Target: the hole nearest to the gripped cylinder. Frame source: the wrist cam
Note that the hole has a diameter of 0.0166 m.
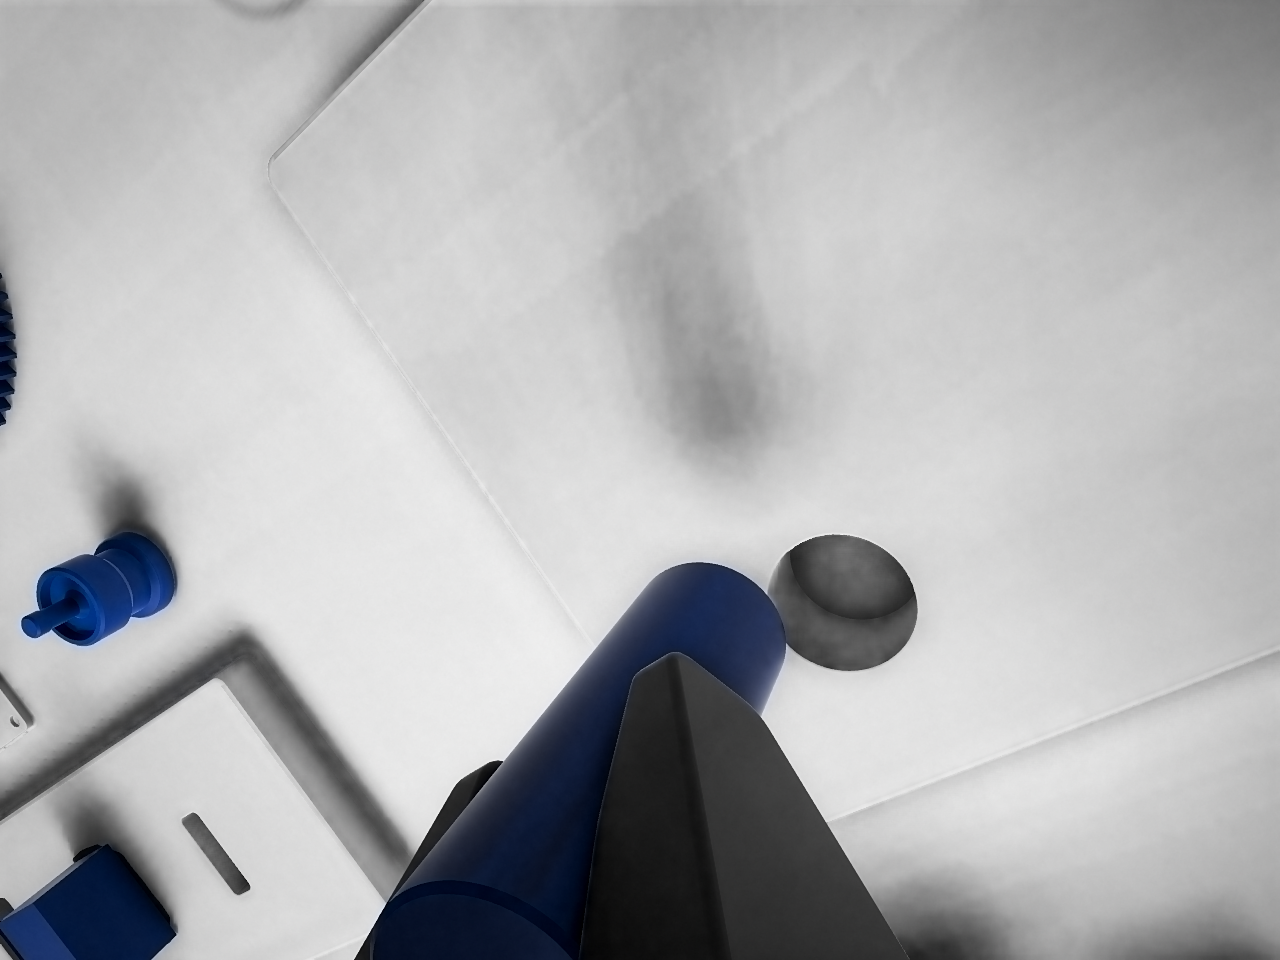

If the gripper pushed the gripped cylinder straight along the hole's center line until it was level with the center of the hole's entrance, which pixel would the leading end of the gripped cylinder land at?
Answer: (744, 573)
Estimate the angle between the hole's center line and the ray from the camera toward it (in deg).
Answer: 26 deg
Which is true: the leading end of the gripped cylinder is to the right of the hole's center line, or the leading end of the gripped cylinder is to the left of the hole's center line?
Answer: left
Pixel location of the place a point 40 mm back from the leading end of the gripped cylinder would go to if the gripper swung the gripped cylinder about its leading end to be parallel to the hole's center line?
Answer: (553, 900)
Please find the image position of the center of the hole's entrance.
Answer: (840, 604)
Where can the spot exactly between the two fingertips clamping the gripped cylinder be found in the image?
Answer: (602, 752)
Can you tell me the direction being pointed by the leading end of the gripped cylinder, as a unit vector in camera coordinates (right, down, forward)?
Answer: [0.33, -0.30, 0.90]
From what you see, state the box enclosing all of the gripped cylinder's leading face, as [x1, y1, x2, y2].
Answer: [634, 560, 786, 703]
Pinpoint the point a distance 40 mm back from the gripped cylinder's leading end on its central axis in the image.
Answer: (551, 894)
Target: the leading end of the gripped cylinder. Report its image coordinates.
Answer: (709, 633)
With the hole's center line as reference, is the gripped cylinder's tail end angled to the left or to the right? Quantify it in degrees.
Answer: 0 deg
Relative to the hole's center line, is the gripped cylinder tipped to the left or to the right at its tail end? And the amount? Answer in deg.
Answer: 0 deg
